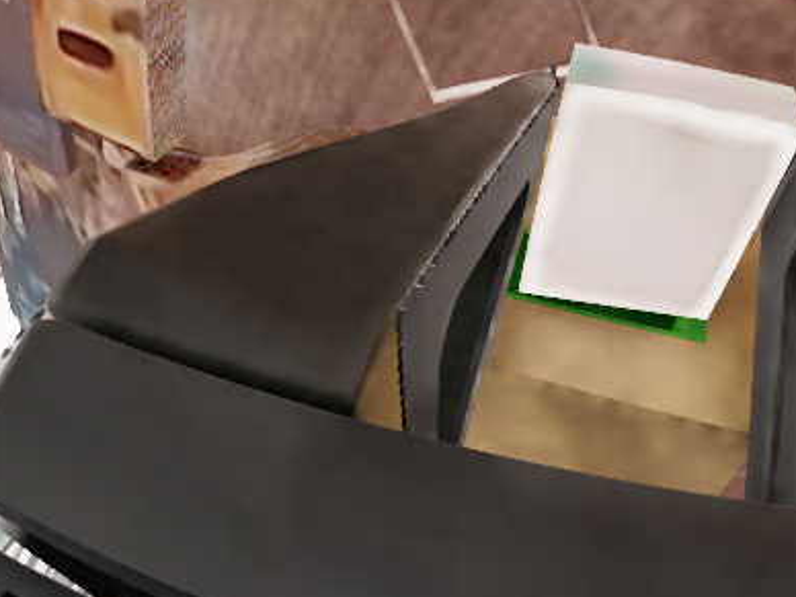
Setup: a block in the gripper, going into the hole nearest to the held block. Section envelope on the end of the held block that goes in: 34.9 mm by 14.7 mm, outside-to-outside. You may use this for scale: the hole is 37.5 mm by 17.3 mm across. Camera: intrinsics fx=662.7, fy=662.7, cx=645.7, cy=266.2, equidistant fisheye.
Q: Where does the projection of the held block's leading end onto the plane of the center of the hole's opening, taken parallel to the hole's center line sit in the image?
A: (613,290)
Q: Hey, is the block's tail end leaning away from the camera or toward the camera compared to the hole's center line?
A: toward
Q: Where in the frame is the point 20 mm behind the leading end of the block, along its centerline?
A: (644,201)
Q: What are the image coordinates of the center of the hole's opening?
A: (596,284)
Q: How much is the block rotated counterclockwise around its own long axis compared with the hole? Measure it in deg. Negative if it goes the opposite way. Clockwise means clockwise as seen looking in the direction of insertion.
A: 6.3
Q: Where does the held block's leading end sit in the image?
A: (615,282)
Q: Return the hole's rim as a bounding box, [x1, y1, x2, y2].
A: [490, 231, 693, 331]
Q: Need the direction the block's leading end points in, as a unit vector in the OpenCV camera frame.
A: [-0.27, 0.68, 0.68]
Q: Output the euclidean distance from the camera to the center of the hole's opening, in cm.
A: 12.4 cm
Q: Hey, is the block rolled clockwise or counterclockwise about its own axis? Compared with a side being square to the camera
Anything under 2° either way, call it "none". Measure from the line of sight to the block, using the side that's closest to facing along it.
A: counterclockwise
